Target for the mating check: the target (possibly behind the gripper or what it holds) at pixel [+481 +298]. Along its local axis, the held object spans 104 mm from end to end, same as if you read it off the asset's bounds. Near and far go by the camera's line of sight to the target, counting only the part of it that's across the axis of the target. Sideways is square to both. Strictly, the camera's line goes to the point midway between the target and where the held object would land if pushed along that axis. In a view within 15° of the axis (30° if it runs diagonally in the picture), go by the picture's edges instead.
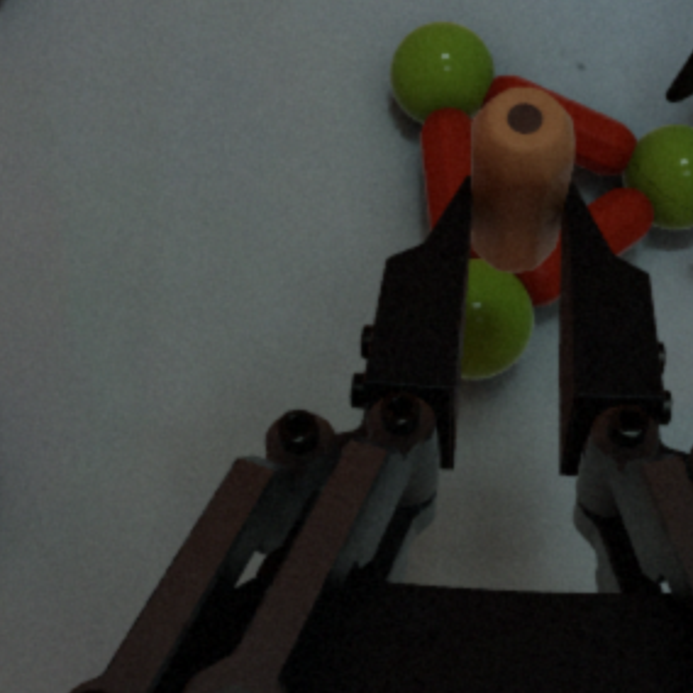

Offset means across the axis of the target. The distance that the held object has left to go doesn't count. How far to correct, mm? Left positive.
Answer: 5.1 mm
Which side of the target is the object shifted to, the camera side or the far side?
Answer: The camera side, 3.0 mm.
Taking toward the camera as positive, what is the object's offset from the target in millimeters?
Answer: 3.0 mm
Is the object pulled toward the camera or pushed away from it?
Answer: pulled
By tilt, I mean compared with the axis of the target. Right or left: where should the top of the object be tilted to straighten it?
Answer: right
